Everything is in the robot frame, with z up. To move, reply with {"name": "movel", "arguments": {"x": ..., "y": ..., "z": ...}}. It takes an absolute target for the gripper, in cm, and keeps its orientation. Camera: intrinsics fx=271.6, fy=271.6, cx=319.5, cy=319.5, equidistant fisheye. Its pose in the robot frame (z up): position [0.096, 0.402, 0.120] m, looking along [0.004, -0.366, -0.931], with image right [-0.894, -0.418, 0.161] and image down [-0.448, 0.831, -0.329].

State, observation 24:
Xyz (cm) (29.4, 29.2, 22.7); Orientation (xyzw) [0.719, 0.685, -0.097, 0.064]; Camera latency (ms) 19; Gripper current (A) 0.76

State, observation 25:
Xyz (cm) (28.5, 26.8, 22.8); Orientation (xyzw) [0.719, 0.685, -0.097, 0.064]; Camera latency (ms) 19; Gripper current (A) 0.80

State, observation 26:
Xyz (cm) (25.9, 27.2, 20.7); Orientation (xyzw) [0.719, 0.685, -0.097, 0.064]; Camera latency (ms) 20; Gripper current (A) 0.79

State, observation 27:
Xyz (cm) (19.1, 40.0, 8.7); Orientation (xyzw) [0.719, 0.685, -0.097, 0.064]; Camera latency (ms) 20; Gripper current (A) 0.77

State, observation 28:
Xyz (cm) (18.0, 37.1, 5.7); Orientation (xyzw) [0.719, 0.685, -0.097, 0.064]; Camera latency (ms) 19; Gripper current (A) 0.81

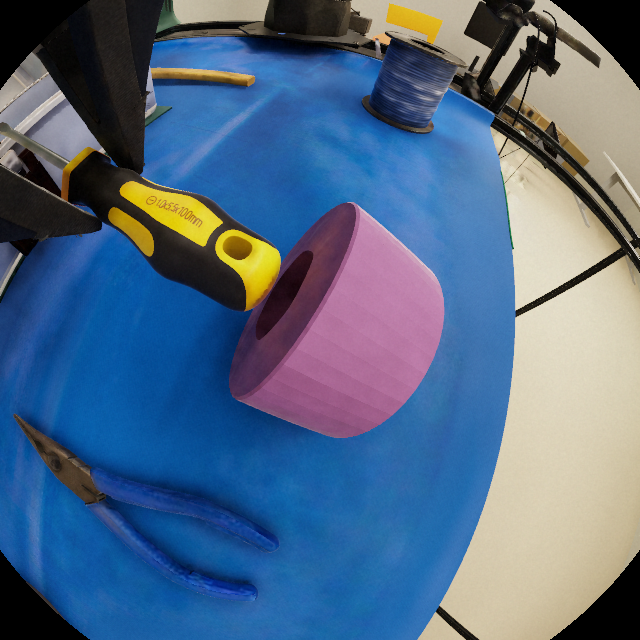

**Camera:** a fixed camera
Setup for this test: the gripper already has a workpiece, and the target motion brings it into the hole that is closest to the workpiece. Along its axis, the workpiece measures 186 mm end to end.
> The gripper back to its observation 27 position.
{"name": "movel", "arguments": {"x": 19.1, "y": 40.0, "z": 8.7}}
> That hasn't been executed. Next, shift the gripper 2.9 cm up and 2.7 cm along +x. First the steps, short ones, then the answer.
Now at (18.0, 37.1, 5.7)
Move by (2.7, 0.0, 2.9)
x: 18.0 + 2.7 = 20.7
y: 37.1 + 0.0 = 37.1
z: 5.7 + 2.9 = 8.6
Answer: {"name": "movel", "arguments": {"x": 20.7, "y": 37.1, "z": 8.6}}
